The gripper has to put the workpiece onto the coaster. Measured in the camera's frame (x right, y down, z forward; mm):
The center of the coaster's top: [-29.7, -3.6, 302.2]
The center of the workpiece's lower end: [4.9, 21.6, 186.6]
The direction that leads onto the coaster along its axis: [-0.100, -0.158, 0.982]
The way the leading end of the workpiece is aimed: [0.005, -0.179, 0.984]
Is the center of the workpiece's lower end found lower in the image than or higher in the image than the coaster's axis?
Lower
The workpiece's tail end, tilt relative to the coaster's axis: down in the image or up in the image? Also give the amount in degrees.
1 deg down
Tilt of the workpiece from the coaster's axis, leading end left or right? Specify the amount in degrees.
6 deg right
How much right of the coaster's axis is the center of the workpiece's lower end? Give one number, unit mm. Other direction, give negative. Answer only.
+23
